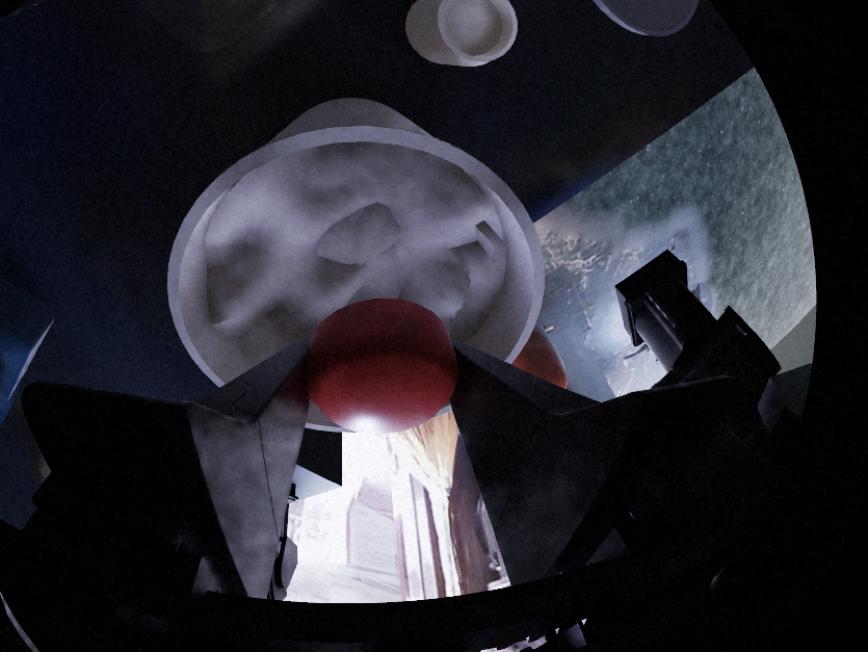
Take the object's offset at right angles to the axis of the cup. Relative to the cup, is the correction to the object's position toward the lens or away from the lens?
Toward the lens
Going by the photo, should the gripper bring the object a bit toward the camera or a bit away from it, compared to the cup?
A bit toward the camera, 8.1 mm.
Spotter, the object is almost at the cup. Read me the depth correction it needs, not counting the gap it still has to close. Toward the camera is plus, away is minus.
+8.1 mm
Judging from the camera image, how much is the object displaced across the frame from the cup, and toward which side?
5.7 mm toward the right
